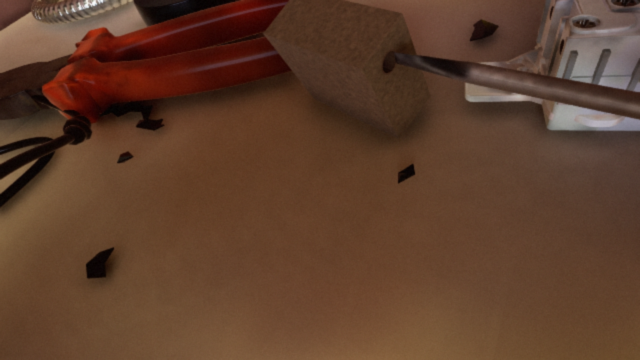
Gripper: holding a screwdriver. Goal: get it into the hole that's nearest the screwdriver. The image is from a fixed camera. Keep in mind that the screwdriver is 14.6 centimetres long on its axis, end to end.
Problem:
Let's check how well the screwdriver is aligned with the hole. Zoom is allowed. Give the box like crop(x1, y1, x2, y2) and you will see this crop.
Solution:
crop(370, 0, 540, 170)
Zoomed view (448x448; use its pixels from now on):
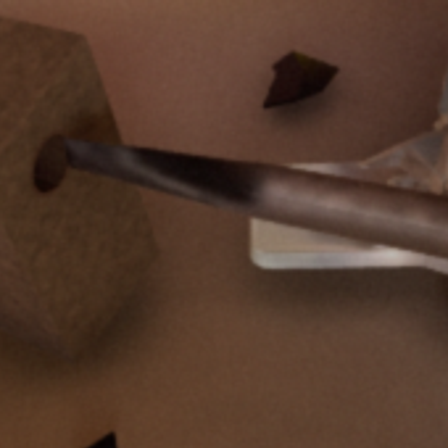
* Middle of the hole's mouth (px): [52, 163]
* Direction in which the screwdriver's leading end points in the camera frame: [-0.78, -0.35, 0.52]
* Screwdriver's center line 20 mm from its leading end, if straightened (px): [249, 210]
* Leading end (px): [67, 152]
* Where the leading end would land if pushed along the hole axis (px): [49, 147]
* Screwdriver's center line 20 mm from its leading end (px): [266, 192]
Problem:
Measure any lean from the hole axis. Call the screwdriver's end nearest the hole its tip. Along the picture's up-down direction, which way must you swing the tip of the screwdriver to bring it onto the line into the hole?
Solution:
Upward
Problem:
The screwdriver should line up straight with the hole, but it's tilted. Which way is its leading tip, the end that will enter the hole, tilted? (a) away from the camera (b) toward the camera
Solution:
b
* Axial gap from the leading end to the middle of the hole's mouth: 2.3 mm
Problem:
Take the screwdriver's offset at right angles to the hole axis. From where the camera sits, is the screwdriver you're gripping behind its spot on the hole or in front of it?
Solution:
In front
